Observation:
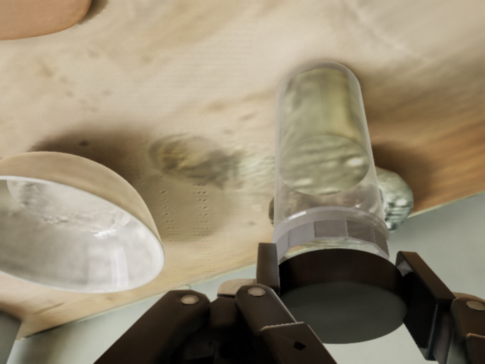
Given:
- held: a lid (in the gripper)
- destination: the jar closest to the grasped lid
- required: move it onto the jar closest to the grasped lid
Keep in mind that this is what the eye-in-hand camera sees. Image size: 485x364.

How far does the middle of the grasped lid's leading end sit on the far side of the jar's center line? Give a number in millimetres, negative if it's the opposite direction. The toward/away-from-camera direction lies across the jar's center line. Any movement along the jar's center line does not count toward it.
0.7

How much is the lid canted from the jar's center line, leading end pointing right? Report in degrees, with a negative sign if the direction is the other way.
0.5

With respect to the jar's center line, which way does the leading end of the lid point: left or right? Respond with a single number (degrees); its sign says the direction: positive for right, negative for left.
0.5

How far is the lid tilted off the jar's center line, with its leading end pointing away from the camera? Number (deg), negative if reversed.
4.6

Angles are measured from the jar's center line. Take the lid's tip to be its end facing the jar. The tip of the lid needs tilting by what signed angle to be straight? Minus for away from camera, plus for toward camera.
+4.6°

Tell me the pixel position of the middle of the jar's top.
[331, 266]

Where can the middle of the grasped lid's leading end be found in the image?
[333, 285]

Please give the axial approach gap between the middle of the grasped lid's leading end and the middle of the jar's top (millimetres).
7.7

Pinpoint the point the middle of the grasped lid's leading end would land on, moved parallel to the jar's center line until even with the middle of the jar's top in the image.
[331, 267]
